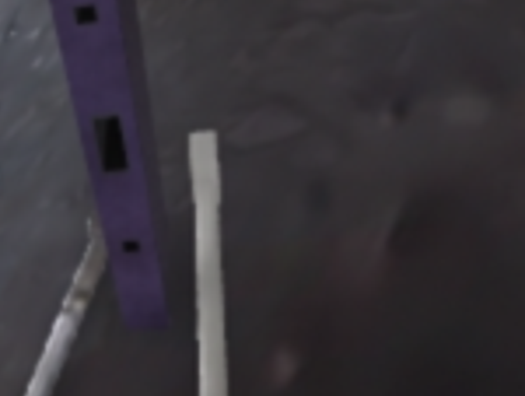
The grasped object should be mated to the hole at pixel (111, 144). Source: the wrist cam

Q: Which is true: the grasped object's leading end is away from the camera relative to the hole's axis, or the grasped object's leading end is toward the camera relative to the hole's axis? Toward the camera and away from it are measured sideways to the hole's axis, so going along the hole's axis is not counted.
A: toward
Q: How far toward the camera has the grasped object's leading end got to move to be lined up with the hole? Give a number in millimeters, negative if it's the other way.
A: -4.6
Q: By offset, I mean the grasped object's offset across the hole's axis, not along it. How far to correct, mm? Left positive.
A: 20.1 mm
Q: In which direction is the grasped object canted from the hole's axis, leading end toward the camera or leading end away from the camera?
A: away
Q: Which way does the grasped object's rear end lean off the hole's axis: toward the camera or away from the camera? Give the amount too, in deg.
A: toward, 2 deg
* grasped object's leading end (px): (204, 145)
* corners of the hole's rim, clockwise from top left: (92, 119), (119, 116), (128, 169), (103, 171)
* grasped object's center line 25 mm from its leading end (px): (207, 228)
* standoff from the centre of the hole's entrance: 5.9 mm
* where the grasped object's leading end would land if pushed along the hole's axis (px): (203, 128)
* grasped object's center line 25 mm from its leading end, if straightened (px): (209, 231)
